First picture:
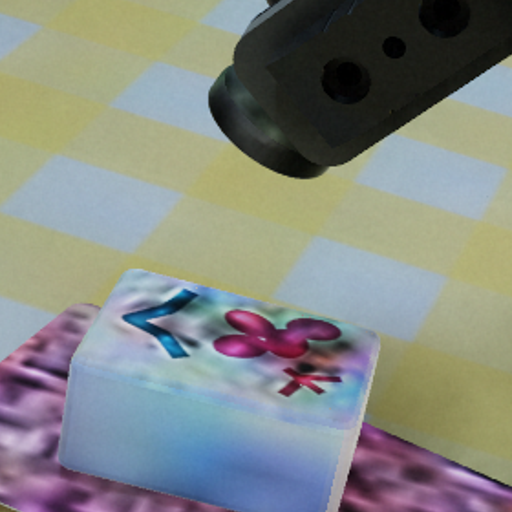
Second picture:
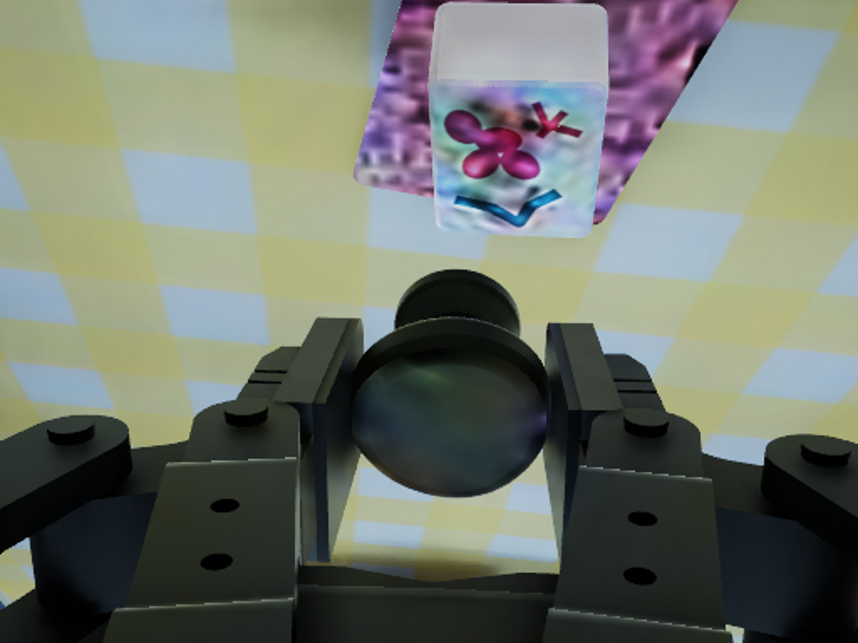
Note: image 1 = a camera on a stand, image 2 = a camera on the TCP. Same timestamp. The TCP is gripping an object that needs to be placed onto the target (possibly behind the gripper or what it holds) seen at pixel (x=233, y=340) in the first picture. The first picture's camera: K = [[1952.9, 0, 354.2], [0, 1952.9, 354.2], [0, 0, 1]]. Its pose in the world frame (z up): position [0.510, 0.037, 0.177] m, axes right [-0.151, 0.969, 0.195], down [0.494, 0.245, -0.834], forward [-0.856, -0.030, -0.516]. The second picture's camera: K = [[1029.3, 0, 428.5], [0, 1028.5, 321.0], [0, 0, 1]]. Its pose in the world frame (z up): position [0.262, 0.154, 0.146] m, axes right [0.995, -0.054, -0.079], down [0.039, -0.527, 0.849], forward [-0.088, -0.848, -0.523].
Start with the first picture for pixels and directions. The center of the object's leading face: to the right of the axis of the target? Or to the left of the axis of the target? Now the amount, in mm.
1.1 mm left

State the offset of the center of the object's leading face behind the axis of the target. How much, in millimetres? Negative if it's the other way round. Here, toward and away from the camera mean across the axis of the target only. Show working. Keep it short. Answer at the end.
The first picture: leading end at (266, 130), target at (233, 340)
The second picture: leading end at (458, 319), target at (514, 169)
Let g be the gap along the axis, d the offset away from the first picture's camera, and s the offset to the right in the first picture
s ≈ -1.1 mm
In the first picture it looks 31.0 mm out along the axis: 0.85 g + 0.52 d = 31.0
In the second picture it looks -8.3 mm across the axis (right is positive): -0.99 d - 0.12 s = -8.3
Solving: g = 31.3 mm, d = 8.5 mm
Answer: 8.5

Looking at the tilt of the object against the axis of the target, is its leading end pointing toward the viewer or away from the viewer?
Away

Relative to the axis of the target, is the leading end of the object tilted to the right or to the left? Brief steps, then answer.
Leading end at (266, 130)
10 mm back along its center line: (304, 81)
If it were straight, that would be at (278, 68)
The difference has a component of 27.2 px to the right
At about 6.99 px/mm, that's 27.2 / 6.99 = 3.9 mm
Its back end leans asin(3.9 / 10) = 23° that way, so its leading end points to the left
Answer: Left
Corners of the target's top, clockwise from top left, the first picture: (123, 261), (384, 326), (355, 428), (70, 356)
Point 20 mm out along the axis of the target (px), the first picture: (256, 225)
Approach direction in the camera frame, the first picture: [-0.20, 0.83, 0.52]
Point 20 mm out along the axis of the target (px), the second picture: (510, 260)
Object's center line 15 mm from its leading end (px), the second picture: (455, 374)
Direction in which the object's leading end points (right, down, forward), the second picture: [0.05, -0.57, 0.82]
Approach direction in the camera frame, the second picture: [0.08, -0.85, 0.52]
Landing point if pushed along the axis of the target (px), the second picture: (469, 175)
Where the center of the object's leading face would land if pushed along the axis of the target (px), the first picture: (232, 311)

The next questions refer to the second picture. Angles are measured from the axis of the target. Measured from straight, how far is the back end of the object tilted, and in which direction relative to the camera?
23°, toward the camera
